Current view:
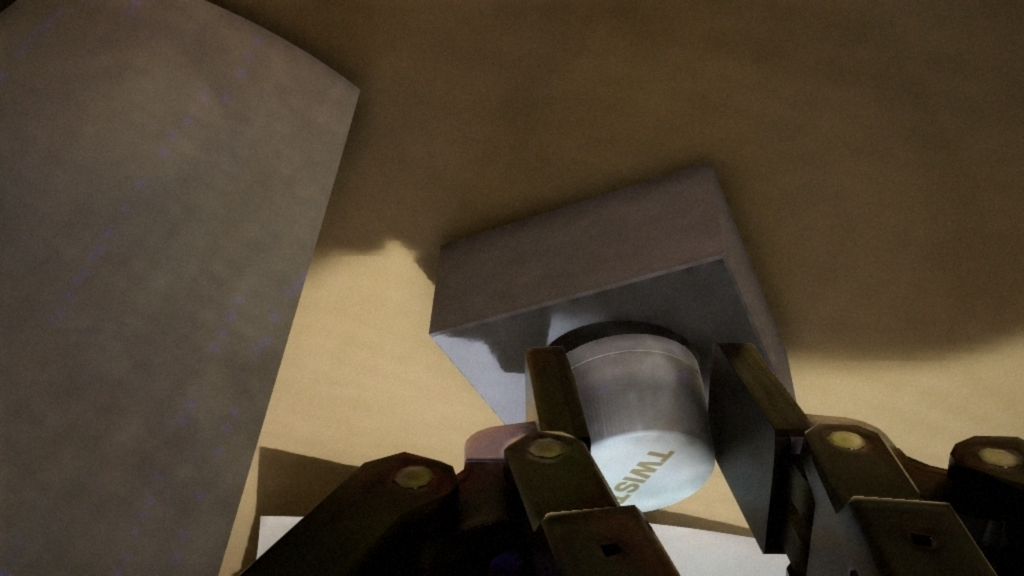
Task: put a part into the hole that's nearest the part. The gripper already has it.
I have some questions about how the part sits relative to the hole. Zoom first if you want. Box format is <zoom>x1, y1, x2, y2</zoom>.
<zoom>480, 210, 800, 530</zoom>
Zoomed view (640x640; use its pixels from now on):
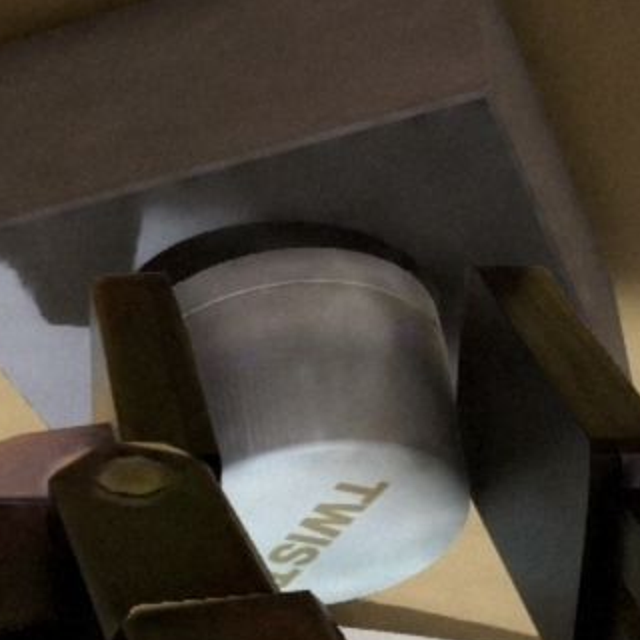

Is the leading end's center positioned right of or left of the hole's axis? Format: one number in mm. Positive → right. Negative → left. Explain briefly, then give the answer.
Leading end at [280, 347], hole at [276, 320]
Gap along the axis ≈ 4.0 mm
Pushed straight in, it lands at [278, 315]
Its miss has a component of 2.2 px right
Scale that way ≈ 9.73 px/mm
Offset = 2.2 / 9.73 = 0.2 mm
=> 0.2

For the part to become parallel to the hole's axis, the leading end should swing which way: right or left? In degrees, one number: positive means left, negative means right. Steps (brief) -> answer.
Leading end at [280, 347]
20 mm back along its center line: [314, 517]
If it were straight, that would be at [287, 520]
The difference has a component of 26.5 px right
At about 10.69 px/mm, that's 26.5 / 10.69 = 2.5 mm
Its tail end leans asin(2.5 / 20) = 7° that way, so its leading end points left
=> -7

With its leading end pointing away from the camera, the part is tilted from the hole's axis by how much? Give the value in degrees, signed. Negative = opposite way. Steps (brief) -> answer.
If it were straight, the part would be seen about 54° from end-on
It's seen about 54° from end-on
Its tail end leans 54 - 54 = 0°
=> 0

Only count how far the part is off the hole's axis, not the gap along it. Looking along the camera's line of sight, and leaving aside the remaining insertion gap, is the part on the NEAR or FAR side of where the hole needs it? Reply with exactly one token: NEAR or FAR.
NEAR

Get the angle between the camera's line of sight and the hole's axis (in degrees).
53 degrees

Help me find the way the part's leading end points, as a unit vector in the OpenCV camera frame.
[-0.08, -0.73, 0.68]

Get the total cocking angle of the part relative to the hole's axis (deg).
7 degrees
